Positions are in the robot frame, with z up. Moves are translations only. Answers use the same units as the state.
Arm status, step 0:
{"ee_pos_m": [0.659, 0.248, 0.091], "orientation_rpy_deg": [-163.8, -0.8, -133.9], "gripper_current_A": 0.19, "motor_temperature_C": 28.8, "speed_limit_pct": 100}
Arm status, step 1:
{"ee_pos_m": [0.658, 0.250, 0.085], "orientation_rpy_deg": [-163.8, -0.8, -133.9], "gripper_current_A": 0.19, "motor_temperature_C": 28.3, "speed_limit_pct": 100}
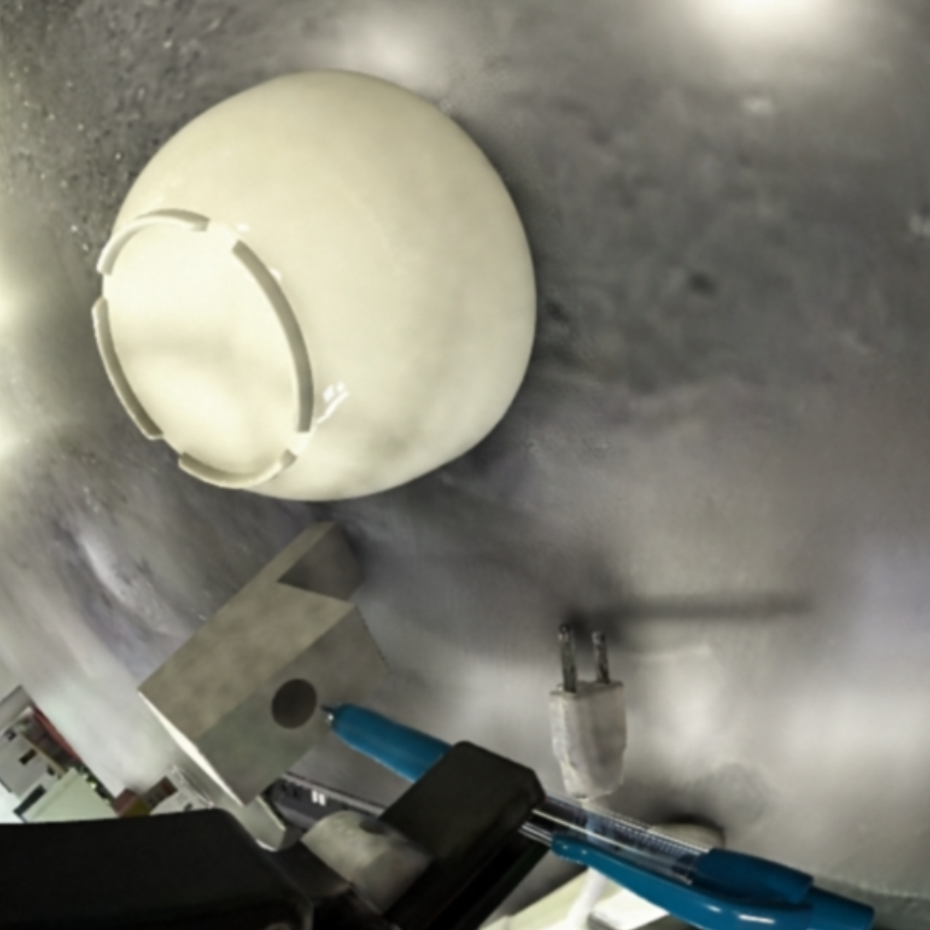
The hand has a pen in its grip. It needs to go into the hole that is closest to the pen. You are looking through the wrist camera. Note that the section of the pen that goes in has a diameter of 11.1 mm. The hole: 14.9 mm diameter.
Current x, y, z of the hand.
[0.658, 0.250, 0.085]
